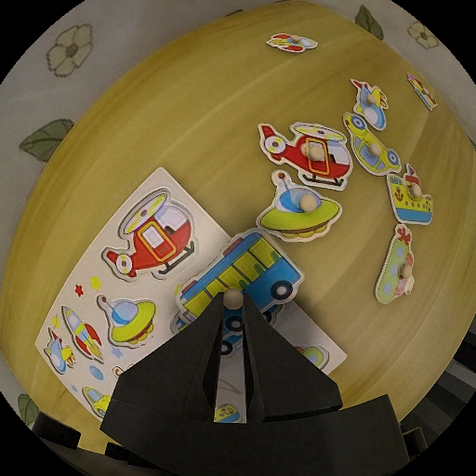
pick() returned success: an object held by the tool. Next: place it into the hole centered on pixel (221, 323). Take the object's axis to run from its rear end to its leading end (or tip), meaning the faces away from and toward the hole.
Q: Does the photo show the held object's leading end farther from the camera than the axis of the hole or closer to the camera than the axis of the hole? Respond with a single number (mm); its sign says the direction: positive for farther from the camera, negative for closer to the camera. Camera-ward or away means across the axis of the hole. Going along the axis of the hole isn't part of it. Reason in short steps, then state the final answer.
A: Leading end at [234, 293], hole at [221, 323]
Gap along the axis ≈ 10.2 mm
Pushed straight in, it lands at [235, 289]
Its miss has a component of 36.3 px closer to the camera
Scale that way ≈ 1.39 px/mm
Offset = 36.3 / 1.39 = 26.1 mm
Final answer: -26.1
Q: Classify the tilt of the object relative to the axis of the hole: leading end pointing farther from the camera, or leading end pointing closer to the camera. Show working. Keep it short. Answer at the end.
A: If it were straight, the object would be seen about 15° from end-on
It's seen about 30° from end-on
Its rear end leans 30 - 15 = 15° farther from the camera, so its leading end points closer to the camera
Final answer: Closer
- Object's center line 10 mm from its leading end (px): [234, 302]
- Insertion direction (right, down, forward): [0.01, 0.03, 1.00]
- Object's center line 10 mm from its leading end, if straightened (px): [234, 297]
